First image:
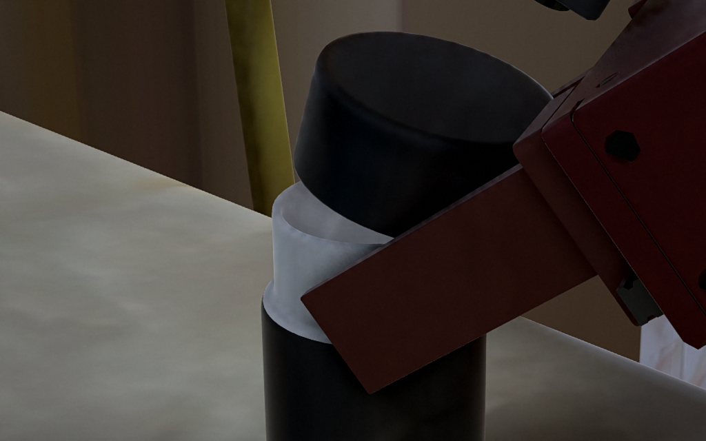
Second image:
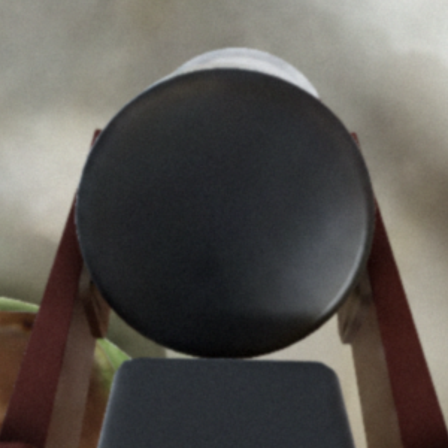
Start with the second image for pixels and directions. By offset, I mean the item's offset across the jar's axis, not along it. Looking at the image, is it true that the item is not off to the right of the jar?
Yes

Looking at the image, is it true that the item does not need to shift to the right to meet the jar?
No

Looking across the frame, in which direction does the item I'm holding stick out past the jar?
To the left.

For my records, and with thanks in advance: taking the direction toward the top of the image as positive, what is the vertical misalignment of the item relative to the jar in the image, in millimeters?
-10.0 mm

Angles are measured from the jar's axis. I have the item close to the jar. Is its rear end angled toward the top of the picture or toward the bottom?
Bottom
